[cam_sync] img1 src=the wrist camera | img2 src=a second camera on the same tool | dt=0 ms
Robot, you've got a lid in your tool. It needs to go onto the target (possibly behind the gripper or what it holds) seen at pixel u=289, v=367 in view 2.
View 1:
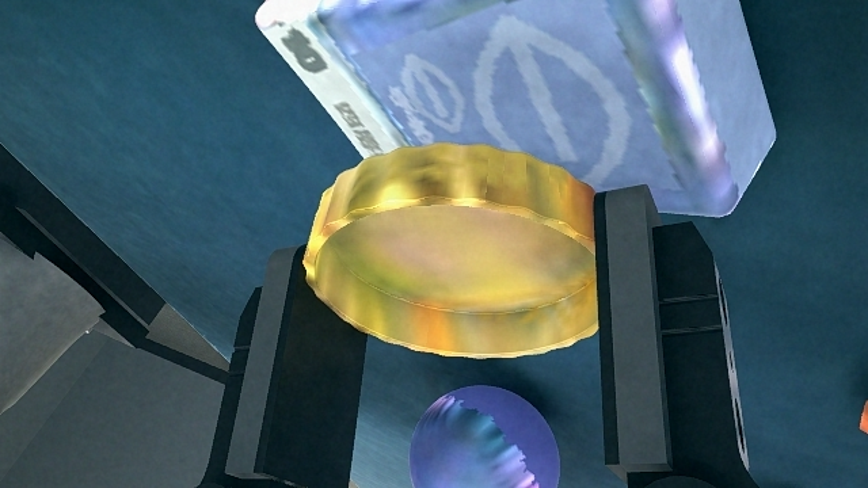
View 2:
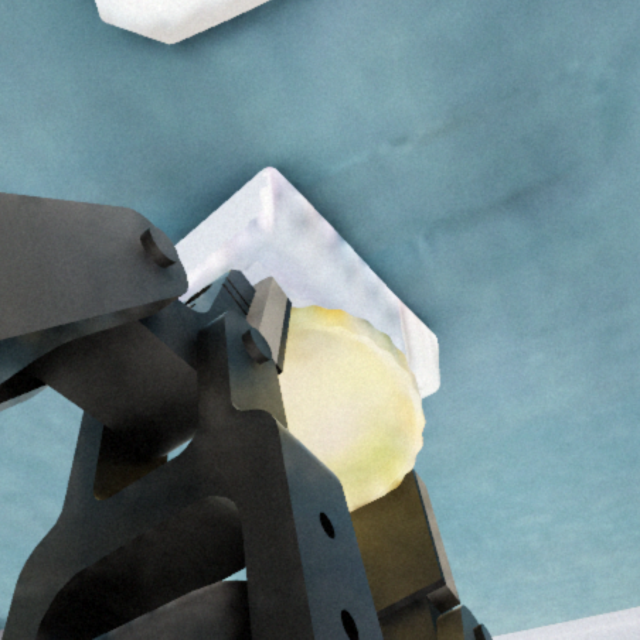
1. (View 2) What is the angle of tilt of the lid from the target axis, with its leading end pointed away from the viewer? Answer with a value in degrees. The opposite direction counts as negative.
19

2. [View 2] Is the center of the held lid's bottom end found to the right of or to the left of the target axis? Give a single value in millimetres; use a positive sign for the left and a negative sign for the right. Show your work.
Leading end at [312, 402], target at [289, 367]
Gap along the axis ≈ 18.4 mm
Pushed straight on, it lands at [309, 344]
Its miss has a component of 20.7 px to the right
Scale that way ≈ 3.95 px/mm
Offset = 20.7 / 3.95 = 5.2 mm
=> -5.2

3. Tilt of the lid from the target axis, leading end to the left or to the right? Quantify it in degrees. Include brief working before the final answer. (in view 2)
Leading end at [312, 402]
10 mm back along its center line: [308, 426]
If it were straight, that would be at [313, 438]
The difference has a component of 5.1 px to the left
At about 4.75 px/mm, that's 5.1 / 4.75 = 1.1 mm
Its rear end leans asin(1.1 / 10) = 6° that way, so its leading end points to the right
=> 6 deg right

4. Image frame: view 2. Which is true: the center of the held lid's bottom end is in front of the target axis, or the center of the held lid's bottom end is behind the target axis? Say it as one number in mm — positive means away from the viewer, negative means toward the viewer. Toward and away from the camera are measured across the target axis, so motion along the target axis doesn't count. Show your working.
View 2: leading end at [312, 402], target at [289, 367]
View 1: leading end at [465, 238], target at [475, 116]
Let g be the gap along the axis, d the offset away from view 2's camera, and s the offset to the right in view 2
s ≈ 5.2 mm
In view 2 it looks 7.9 mm out along the axis: 0.73 g + 0.69 d - 0.02 s = 7.9
In view 1 it looks 8.6 mm across the axis (right is positive): -0.99 d + 0.13 s = 8.6
Solving: g = 18.5 mm, d = -8.0 mm
=> -8.0

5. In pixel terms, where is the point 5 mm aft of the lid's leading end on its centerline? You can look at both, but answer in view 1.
[463, 265]

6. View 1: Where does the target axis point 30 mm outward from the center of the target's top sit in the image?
[390, 260]

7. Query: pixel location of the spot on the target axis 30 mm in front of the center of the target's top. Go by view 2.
[289, 467]

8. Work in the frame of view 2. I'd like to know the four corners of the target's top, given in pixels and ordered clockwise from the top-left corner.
[116, 337], [264, 225], [443, 393], [306, 464]

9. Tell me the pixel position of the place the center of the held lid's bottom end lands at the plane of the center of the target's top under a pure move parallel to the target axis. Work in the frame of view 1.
[511, 154]

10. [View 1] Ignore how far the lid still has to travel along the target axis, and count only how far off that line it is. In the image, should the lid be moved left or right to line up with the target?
Left

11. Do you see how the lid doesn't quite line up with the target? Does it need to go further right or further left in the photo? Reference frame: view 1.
It needs to go further left.
